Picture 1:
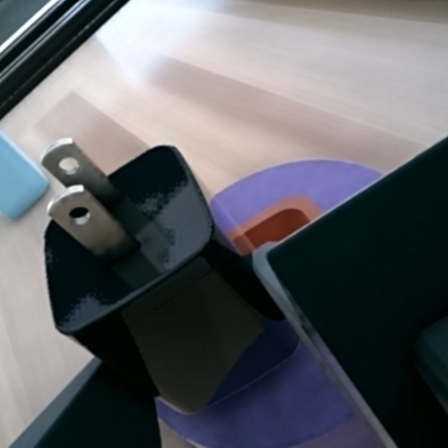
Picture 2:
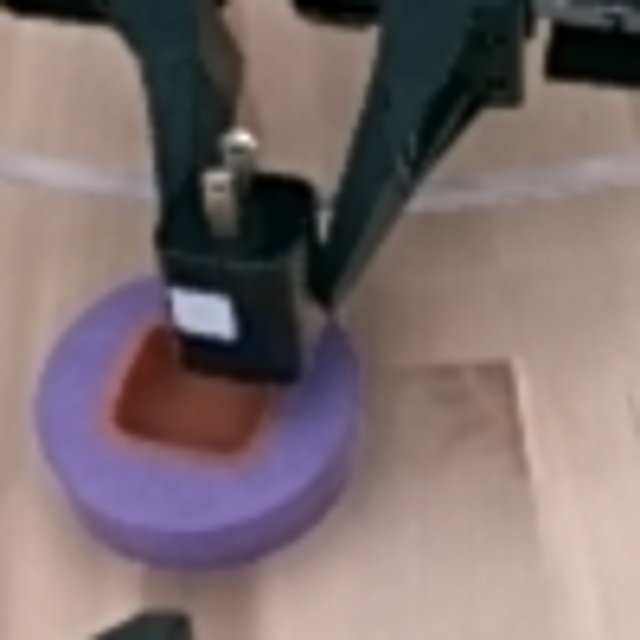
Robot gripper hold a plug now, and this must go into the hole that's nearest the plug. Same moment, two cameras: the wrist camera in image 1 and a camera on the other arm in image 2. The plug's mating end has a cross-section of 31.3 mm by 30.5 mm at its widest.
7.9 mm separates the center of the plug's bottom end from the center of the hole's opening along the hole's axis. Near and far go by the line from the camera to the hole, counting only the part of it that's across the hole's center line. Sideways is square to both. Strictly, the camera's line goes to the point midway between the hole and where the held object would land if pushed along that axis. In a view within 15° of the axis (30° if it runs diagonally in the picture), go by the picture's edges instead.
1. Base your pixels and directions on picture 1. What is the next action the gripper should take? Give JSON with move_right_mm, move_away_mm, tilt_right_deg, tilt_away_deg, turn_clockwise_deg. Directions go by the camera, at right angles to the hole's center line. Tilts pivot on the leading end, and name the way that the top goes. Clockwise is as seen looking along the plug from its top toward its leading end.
{"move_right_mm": 13.9, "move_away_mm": 8.4, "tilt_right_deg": 0, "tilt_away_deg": 6, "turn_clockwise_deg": 1}

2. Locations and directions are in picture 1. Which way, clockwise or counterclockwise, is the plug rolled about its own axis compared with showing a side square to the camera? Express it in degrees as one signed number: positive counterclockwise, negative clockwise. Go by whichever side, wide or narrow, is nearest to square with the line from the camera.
-20.2
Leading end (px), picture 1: (218, 326)
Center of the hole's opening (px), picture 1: (261, 280)
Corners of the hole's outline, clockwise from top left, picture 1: (185, 270), (296, 198), (360, 292), (219, 377)
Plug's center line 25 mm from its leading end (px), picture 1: (157, 267)
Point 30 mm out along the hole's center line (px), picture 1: (193, 201)
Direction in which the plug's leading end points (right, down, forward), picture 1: [0.50, 0.59, 0.63]
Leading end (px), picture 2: (253, 335)
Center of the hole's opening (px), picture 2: (196, 387)
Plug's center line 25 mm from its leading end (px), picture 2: (241, 258)
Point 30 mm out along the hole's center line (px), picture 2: (178, 307)
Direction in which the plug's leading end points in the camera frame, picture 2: [0.03, 0.66, 0.75]
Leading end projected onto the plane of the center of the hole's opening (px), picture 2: (256, 355)
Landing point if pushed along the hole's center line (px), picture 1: (236, 343)
